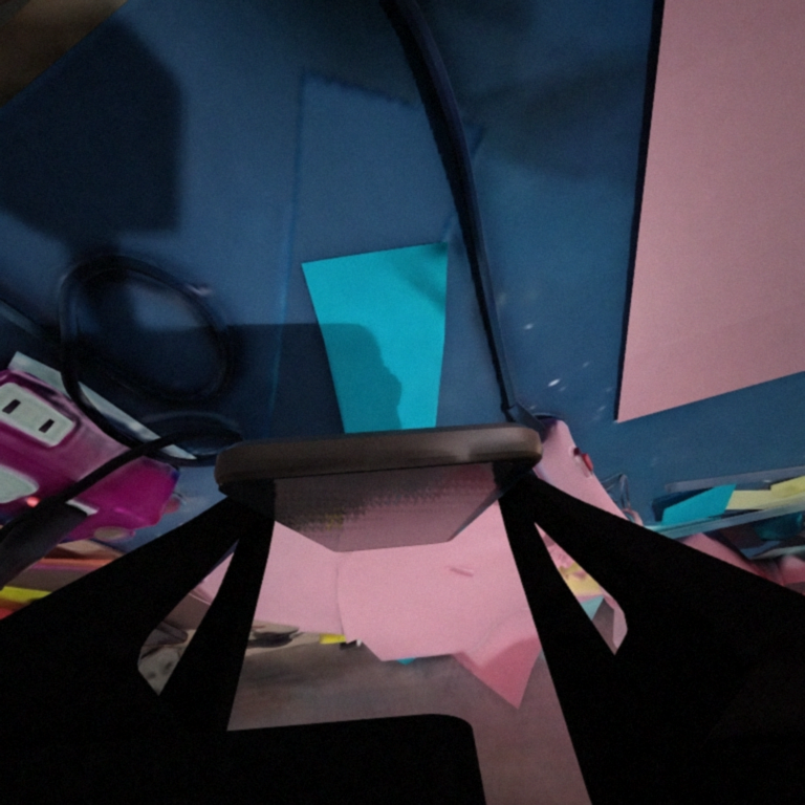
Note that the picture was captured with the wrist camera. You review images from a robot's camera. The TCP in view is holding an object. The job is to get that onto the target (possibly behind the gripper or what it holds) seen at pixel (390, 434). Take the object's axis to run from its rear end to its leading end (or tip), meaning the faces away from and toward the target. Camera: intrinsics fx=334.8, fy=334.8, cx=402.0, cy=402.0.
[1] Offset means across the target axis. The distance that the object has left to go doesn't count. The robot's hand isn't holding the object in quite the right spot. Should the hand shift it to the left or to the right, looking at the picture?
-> It should shift it to the right.

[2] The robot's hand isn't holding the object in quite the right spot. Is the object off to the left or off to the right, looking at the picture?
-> It's off to the left.

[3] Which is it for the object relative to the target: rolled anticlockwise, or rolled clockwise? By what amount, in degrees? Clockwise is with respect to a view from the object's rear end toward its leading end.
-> 0.7° clockwise

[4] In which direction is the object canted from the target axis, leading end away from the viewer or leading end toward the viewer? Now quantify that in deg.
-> 16.8° toward

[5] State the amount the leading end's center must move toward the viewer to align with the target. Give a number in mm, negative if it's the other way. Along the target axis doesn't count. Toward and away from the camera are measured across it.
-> -8.9

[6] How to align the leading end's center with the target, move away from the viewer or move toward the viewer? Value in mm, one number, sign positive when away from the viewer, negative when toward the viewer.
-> 8.9
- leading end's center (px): (389, 507)
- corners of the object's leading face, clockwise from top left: (207, 439), (546, 415), (448, 528), (334, 539)
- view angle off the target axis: 49.6°
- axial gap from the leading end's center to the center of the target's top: 49.9 mm
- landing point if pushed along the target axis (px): (385, 424)
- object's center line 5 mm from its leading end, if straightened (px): (389, 517)
